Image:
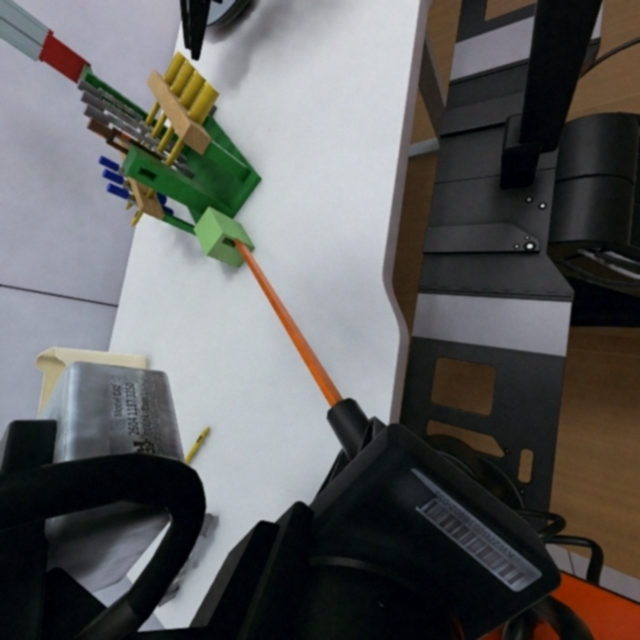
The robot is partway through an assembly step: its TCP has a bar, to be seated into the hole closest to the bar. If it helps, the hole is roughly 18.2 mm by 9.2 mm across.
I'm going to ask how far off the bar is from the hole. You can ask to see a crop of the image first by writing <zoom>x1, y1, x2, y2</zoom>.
<zoom>180, 190, 280, 290</zoom>
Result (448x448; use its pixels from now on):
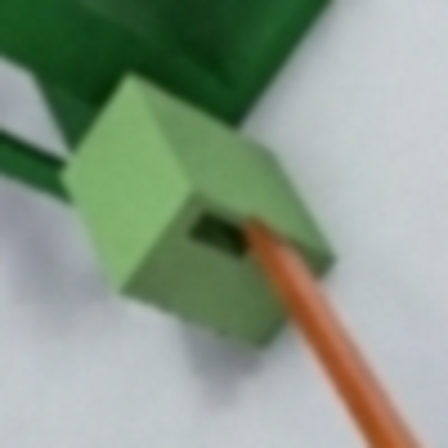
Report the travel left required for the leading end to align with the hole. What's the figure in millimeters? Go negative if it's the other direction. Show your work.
Leading end at [257, 220], hole at [222, 235]
Gap along the axis ≈ 1.4 mm
Pushed straight in, it lands at [255, 217]
Its miss has a component of 37.7 px right
Scale that way ≈ 3.7 px/mm
Offset = 37.7 / 3.7 = 10.2 mm
Answer: 10.2
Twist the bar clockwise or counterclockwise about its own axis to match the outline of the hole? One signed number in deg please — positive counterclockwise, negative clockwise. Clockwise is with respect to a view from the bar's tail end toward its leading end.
8
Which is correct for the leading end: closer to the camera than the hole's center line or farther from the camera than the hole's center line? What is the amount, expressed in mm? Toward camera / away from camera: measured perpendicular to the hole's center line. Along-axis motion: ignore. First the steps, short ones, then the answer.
Leading end at [257, 220], hole at [222, 235]
Gap along the axis ≈ 1.4 mm
Pushed straight in, it lands at [255, 217]
Its miss has a component of 2.0 px closer to the camera
Scale that way ≈ 3.01 px/mm
Offset = 2.0 / 3.01 = 0.7 mm
Answer: 0.7 mm closer
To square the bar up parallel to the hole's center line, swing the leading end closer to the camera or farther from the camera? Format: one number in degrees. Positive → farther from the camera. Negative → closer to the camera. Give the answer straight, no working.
-14
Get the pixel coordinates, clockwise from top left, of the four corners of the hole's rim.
[204, 209], [259, 235], [240, 260], [185, 236]
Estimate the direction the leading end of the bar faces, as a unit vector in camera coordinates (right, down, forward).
[-0.44, -0.60, 0.67]
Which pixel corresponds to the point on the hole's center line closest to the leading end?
[224, 238]
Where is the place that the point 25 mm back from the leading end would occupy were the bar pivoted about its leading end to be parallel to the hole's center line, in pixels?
[289, 277]
